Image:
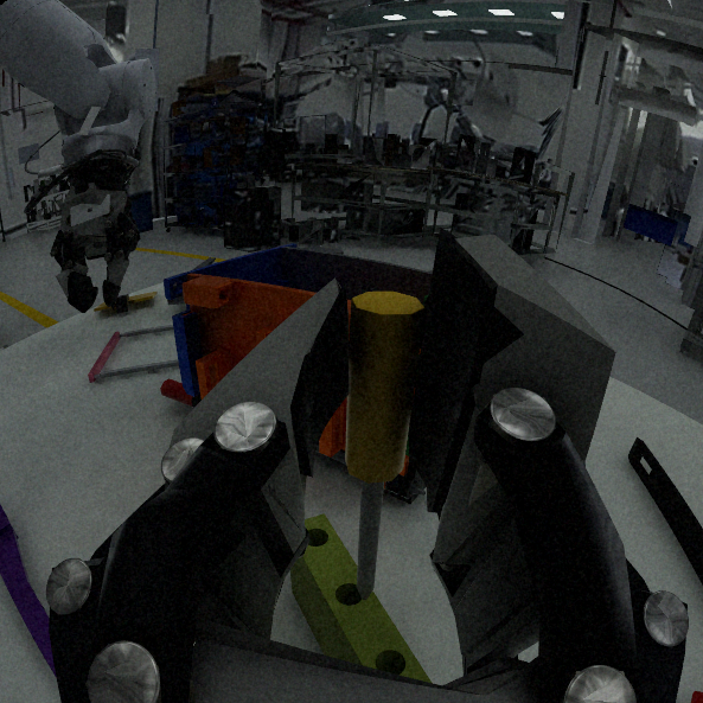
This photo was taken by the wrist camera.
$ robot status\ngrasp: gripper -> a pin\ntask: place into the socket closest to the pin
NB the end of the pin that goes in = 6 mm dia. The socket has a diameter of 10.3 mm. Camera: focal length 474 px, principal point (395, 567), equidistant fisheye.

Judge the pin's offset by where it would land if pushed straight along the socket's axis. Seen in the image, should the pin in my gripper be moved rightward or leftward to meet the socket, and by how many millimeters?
Leftward, 6 mm

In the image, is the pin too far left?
No

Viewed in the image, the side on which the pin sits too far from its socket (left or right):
Right

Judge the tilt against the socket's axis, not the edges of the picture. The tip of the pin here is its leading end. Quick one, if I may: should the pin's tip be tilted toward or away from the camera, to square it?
Toward

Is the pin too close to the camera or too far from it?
Too close

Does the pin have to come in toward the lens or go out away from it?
out

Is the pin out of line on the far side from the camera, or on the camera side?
On the camera side, 6 mm.
